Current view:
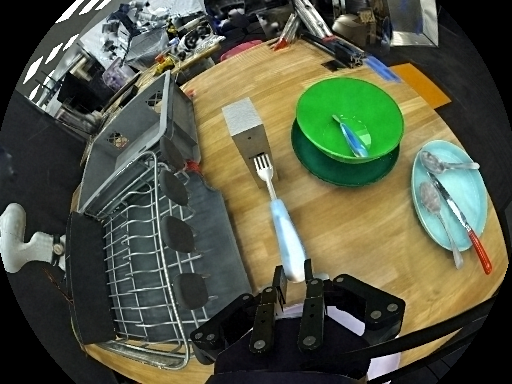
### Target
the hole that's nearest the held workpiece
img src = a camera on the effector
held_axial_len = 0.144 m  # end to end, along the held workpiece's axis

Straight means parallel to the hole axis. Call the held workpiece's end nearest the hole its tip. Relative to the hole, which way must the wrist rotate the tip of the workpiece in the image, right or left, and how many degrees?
Left, 4 degrees
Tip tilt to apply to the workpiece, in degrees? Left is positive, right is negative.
+4°
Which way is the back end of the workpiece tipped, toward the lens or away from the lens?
Away from the lens
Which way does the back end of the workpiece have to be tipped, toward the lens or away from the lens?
Toward the lens
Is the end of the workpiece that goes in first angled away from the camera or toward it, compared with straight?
toward
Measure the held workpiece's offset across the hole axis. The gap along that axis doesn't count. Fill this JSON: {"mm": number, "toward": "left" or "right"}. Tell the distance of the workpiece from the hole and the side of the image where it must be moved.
{"mm": 3.8, "toward": "left"}
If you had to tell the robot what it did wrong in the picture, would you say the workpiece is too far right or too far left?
I'd say it's too far right.
